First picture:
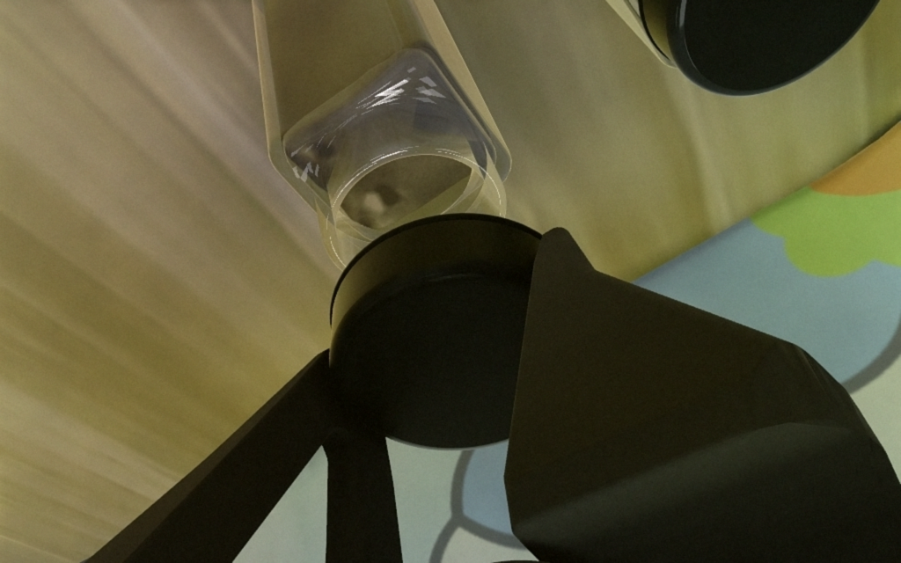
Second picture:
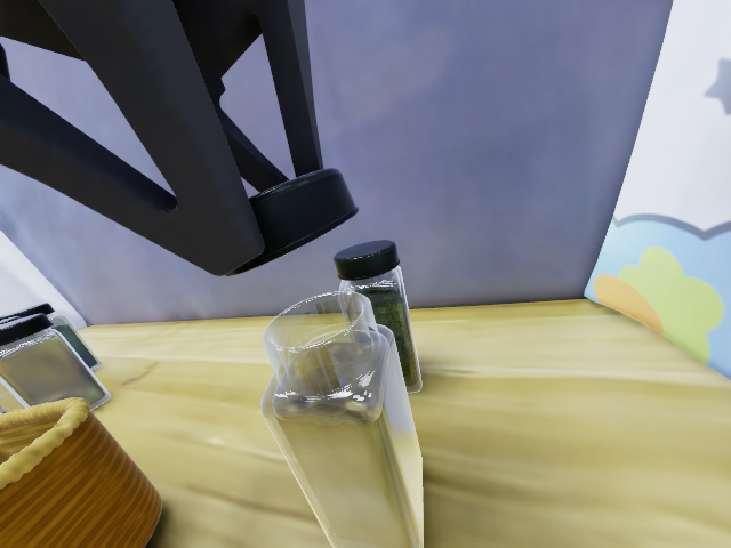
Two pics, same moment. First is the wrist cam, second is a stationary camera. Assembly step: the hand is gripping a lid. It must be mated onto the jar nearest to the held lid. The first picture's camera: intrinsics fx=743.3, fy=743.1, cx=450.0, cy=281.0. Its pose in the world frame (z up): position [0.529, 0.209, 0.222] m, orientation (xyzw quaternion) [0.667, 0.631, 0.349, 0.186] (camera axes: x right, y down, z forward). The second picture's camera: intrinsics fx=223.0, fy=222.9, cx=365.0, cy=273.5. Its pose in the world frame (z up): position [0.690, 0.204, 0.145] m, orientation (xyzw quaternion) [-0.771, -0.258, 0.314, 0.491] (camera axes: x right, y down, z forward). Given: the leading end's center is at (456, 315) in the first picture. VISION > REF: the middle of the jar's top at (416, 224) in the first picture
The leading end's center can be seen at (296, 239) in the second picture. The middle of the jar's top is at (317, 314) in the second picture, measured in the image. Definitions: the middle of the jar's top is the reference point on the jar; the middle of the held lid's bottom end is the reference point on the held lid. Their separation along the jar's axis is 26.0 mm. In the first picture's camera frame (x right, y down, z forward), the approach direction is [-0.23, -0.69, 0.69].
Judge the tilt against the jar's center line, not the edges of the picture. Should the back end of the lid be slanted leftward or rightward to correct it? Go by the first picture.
It should be slanted rightward.
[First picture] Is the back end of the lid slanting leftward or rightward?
It slants leftward.
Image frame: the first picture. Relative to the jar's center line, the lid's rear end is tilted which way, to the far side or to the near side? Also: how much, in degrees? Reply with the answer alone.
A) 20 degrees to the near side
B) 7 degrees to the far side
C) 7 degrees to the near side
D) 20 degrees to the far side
C
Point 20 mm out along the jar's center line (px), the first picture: (438, 295)
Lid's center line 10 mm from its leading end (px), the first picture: (461, 356)
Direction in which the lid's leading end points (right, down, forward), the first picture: [-0.07, -0.63, 0.77]
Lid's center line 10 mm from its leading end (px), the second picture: (279, 209)
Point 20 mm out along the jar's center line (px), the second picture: (298, 259)
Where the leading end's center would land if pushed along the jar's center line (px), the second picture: (320, 311)
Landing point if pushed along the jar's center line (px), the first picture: (425, 221)
